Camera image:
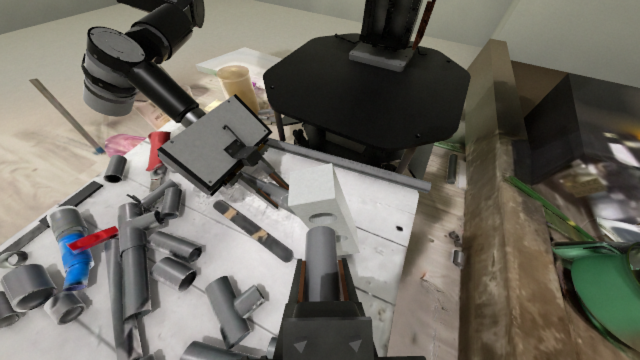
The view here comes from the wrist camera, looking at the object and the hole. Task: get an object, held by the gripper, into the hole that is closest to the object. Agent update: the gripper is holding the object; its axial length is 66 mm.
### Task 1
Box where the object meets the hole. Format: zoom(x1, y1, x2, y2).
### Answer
zoom(250, 200, 390, 340)
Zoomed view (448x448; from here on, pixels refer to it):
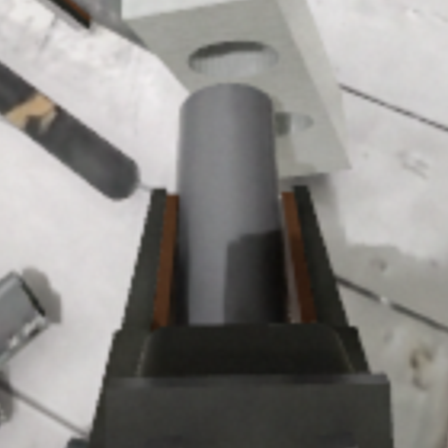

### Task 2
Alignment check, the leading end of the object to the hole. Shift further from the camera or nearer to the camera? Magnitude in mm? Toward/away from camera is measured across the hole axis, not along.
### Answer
Hard to tell from this view: somewhere between 1.0 mm further and 12.0 mm further. I'd look again from closer, or from another side.

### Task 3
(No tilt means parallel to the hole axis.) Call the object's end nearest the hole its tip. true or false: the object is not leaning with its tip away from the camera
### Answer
false

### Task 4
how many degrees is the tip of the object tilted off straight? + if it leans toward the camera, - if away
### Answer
-15°
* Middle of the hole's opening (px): (233, 60)
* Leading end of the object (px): (226, 111)
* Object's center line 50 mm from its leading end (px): (232, 288)
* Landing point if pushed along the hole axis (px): (224, 56)
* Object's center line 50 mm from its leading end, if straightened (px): (234, 303)
